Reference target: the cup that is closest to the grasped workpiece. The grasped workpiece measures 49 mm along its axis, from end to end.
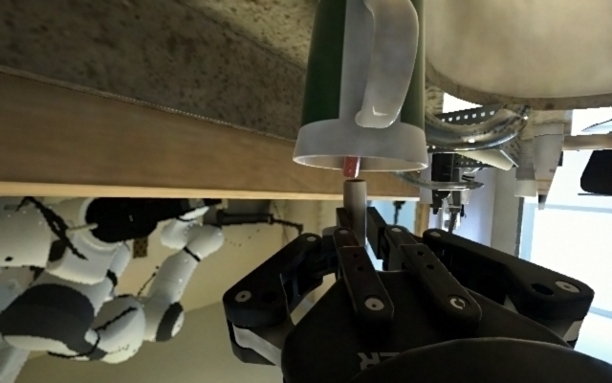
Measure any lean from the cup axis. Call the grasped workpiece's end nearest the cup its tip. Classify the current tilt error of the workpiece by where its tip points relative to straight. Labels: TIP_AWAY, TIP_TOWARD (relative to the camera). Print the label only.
TIP_TOWARD
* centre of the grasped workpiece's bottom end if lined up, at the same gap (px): (355,180)
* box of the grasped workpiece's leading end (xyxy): [343, 179, 367, 182]
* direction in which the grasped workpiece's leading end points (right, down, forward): [-0.05, -0.98, -0.17]
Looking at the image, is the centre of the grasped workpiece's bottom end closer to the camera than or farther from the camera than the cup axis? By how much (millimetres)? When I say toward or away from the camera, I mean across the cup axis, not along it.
Hard to tell from this view: probably between 7 mm closer and 21 mm farther. I'd look again from closer, or from another side.
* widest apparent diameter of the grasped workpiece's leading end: 24 px
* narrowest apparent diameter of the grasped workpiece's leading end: 3 px
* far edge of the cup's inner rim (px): (355,169)
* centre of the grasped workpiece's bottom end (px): (354,180)
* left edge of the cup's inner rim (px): (297,162)
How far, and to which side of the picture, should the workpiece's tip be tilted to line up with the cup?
4° to the right
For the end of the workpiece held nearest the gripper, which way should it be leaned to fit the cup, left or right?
left
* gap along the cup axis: 11 mm
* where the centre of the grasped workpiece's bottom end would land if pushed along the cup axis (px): (355,164)
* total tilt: 11°
